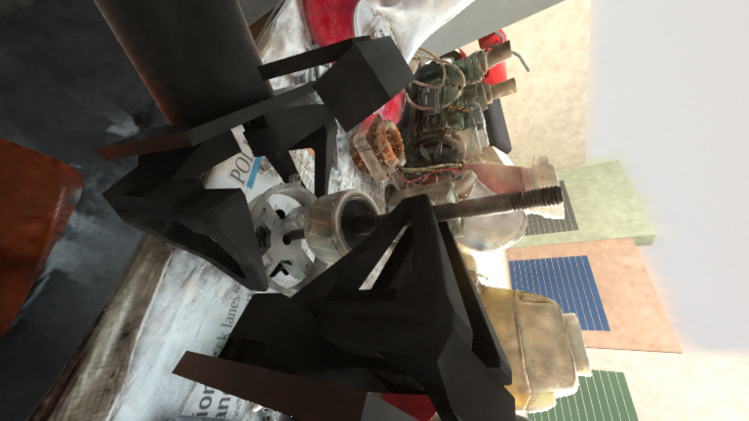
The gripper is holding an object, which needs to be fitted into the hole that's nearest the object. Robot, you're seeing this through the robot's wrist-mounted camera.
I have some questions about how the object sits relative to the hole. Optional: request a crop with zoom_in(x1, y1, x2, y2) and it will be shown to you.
zoom_in(250, 170, 350, 270)
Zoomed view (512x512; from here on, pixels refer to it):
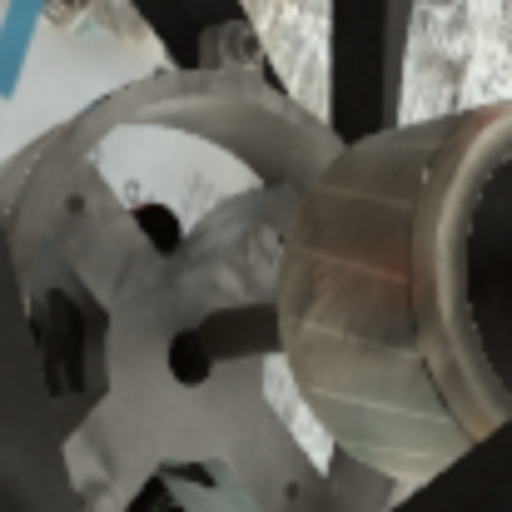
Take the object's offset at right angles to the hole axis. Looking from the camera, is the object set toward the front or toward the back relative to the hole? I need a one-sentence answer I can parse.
It is set toward the back.
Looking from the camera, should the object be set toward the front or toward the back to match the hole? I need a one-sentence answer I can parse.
It should be set toward the front.
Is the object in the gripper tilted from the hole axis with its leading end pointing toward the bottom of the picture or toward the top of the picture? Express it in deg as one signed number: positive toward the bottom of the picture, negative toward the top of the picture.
-1
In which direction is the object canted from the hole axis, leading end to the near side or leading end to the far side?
Far side
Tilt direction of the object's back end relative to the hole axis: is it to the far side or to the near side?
Near side
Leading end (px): (220, 335)
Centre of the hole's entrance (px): (190, 357)
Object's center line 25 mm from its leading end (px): (331, 318)
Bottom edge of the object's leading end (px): (224, 361)
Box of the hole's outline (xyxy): [168, 329, 212, 385]
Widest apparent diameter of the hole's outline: 56 px
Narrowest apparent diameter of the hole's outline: 43 px
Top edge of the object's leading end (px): (216, 308)
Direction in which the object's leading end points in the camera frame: [-0.78, 0.15, 0.60]
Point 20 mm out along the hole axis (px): (293, 340)
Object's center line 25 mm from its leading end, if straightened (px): (350, 312)
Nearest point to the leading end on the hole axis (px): (200, 355)
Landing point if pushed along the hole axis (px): (211, 336)
